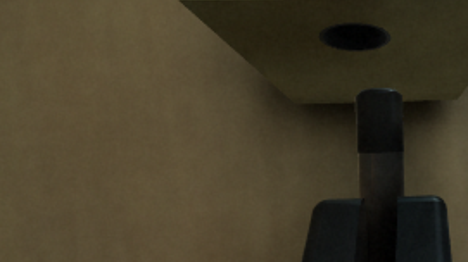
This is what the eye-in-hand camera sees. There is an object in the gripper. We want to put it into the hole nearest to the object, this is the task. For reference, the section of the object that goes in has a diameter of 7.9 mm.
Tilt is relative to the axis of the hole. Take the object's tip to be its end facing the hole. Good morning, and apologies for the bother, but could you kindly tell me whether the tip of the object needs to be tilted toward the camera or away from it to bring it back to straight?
Away

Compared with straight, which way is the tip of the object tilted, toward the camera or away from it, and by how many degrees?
Toward the camera, 8°

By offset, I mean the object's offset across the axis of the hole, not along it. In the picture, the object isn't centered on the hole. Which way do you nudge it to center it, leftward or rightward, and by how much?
Leftward, 3.6 mm
